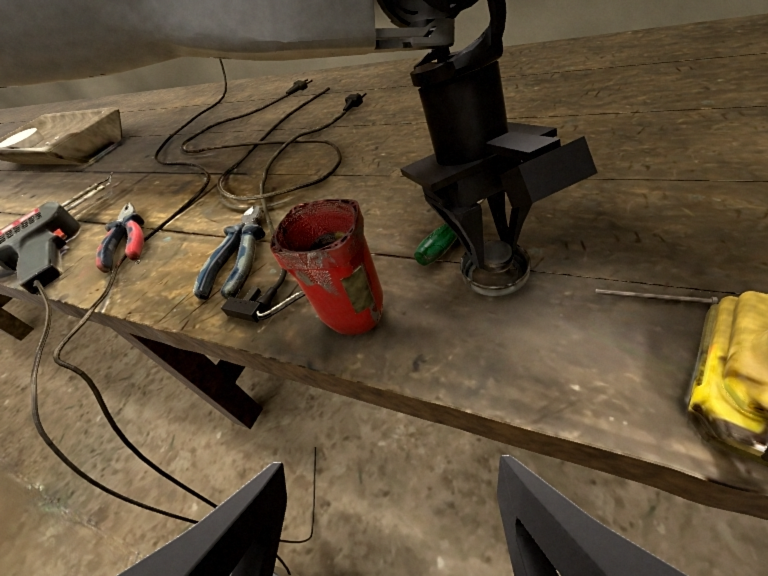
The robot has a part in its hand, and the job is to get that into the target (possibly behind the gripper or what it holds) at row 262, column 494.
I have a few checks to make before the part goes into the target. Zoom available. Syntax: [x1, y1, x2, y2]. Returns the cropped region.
[450, 200, 570, 320]
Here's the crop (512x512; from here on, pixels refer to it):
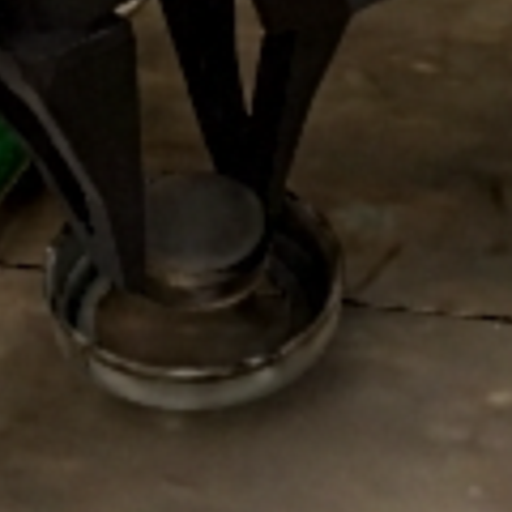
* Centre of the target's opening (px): (190, 266)
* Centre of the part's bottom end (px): (192, 254)
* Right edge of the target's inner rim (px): (336, 260)
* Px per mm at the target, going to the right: 4.8
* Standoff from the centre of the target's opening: 2.6 mm
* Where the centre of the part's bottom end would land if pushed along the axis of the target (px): (192, 262)
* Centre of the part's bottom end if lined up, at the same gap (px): (190, 257)
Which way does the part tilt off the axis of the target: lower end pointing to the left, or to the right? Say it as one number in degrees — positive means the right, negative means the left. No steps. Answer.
-3
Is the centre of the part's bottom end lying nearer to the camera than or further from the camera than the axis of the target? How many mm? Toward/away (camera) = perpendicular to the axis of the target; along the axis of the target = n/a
1.1 mm further
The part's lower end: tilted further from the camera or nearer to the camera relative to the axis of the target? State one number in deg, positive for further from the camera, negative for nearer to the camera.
6
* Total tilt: 6 degrees
